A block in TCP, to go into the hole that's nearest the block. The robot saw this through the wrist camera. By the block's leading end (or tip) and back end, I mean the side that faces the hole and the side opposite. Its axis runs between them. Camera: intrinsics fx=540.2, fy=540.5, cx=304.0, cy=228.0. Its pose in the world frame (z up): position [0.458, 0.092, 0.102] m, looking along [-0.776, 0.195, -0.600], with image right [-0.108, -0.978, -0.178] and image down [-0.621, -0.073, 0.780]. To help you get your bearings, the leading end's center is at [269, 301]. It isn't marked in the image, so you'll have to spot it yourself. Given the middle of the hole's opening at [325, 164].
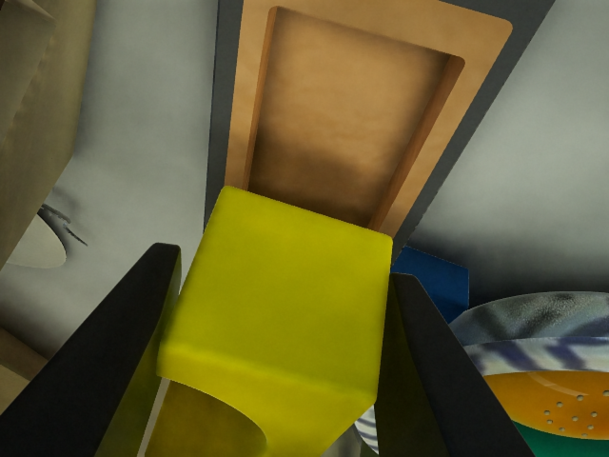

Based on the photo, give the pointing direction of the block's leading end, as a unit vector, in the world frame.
[-0.07, 0.03, -1.00]

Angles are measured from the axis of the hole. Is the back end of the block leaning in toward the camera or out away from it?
toward

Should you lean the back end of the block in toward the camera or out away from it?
away

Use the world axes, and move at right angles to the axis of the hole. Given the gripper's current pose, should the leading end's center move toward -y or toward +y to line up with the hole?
-y
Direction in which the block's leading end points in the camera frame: [0.16, -0.74, 0.66]
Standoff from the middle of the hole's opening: 23.5 mm

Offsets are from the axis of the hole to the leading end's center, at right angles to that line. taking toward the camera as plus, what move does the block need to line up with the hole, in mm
+18.4 mm

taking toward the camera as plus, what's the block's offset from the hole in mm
-18.4 mm
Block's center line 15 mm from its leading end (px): [254, 367]

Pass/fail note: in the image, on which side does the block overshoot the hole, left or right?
Left

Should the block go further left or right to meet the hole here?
right

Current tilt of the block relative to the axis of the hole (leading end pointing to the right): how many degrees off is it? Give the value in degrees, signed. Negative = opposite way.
-1

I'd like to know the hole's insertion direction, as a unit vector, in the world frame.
[0.00, 0.00, -1.00]

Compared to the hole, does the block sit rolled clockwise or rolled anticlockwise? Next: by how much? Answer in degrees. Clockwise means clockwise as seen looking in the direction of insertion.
4° clockwise

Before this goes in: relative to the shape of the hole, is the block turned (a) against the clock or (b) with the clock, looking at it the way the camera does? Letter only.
b

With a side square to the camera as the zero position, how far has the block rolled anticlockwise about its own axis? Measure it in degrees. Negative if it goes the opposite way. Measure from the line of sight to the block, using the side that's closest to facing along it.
-6
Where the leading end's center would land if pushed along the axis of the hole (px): [291, 214]
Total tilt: 4°
